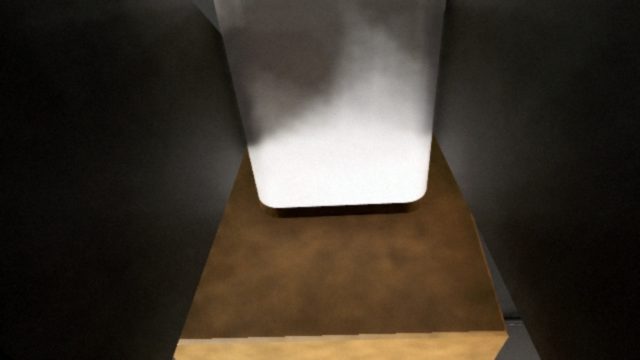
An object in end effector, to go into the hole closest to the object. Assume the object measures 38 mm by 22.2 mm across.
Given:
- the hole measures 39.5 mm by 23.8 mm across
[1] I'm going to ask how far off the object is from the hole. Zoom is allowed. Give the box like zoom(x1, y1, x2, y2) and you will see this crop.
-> zoom(200, 0, 530, 330)
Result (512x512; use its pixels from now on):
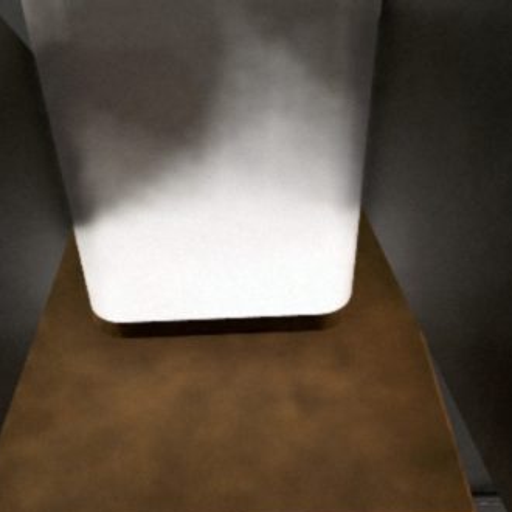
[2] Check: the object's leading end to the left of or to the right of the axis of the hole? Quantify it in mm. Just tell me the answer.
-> 0 mm
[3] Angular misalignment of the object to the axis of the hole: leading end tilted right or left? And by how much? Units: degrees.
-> Right, 1°
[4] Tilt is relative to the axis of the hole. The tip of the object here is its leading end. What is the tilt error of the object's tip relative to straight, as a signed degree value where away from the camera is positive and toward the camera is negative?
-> -8°
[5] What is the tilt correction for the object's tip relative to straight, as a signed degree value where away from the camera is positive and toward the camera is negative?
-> +8°
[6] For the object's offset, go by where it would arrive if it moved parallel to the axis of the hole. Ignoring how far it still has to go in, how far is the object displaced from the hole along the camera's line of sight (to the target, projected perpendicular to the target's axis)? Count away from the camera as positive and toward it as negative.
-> -3 mm
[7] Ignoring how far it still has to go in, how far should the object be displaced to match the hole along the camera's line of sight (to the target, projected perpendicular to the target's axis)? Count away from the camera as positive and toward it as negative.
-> +3 mm
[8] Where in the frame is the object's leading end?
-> [218, 269]
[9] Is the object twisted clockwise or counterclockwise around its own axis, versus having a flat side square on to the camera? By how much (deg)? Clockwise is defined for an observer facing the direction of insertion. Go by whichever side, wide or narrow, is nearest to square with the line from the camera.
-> Clockwise, 1°
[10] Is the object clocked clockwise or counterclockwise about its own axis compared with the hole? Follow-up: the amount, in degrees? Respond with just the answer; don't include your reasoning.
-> Clockwise, 1°
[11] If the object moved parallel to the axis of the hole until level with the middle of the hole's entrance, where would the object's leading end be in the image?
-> [219, 288]
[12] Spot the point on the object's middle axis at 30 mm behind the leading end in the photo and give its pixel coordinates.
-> [207, 82]
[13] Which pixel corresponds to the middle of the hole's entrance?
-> [218, 275]
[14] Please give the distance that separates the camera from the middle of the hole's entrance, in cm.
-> 10.8 cm
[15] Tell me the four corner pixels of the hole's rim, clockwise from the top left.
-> [102, 230], [332, 219], [355, 329], [89, 339]
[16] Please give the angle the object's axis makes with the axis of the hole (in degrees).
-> 8°
